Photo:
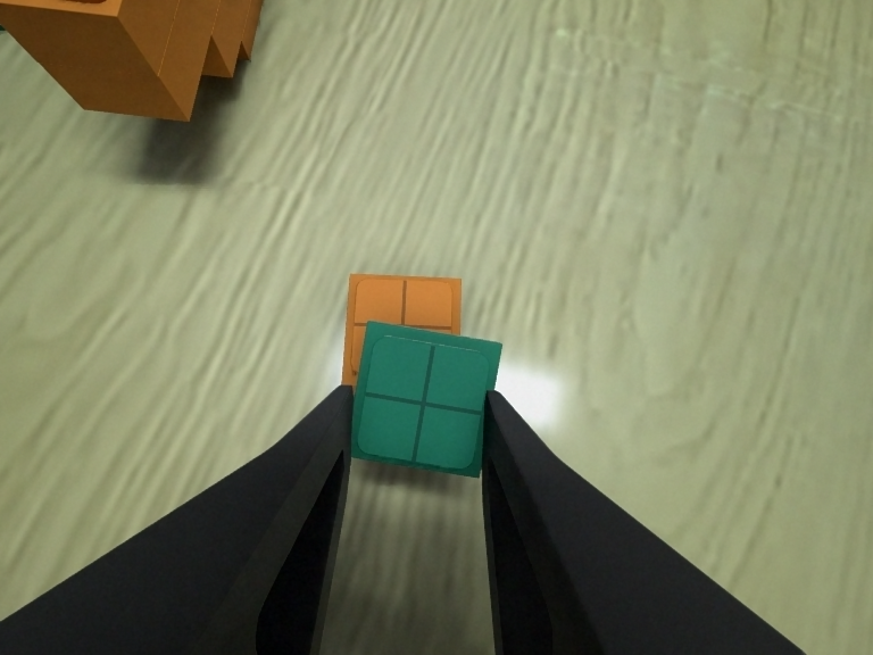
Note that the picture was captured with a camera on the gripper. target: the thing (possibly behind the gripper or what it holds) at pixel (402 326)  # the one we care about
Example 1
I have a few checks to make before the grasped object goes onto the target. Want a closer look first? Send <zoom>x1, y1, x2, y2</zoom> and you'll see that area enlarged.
<zoom>210, 200, 650, 640</zoom>
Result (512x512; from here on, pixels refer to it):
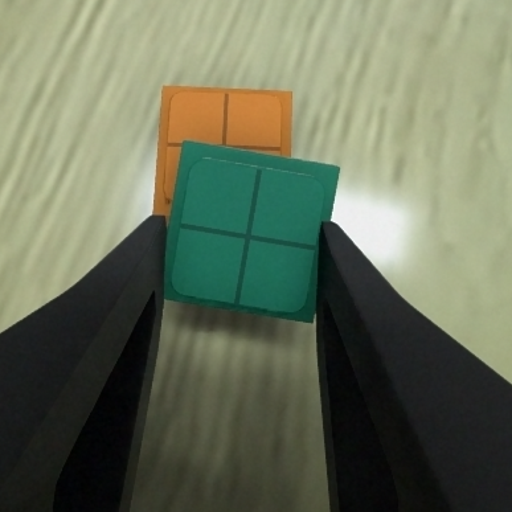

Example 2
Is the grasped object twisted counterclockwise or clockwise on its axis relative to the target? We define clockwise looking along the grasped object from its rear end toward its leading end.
Clockwise

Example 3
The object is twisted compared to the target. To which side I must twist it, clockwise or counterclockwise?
Counterclockwise

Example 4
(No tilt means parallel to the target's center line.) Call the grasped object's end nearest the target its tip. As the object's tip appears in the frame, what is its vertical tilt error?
Tip tilted up

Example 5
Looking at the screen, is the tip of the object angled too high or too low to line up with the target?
Too high

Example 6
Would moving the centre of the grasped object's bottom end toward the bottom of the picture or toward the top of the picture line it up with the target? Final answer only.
Up

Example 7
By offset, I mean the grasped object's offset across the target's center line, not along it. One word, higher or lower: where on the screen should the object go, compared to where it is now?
higher

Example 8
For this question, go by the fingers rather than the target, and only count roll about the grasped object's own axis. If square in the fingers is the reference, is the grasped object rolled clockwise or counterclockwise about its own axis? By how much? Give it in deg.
Clockwise, 7.4 degrees

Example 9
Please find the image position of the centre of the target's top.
[224, 146]

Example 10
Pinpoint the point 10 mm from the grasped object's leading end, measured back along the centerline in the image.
[248, 233]

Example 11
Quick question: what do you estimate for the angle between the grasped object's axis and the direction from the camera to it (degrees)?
8.5 degrees

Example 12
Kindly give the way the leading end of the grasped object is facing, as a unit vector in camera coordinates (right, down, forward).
[-0.02, -0.02, 1.00]

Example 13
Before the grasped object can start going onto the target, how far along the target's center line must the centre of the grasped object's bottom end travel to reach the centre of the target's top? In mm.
Can't tell exactly from nearly end-on: about 0 to 9 mm. A side view would help.

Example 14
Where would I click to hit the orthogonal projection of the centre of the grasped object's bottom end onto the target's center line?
[223, 140]

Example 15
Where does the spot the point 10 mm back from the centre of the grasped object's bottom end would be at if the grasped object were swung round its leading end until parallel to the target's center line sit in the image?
[249, 219]
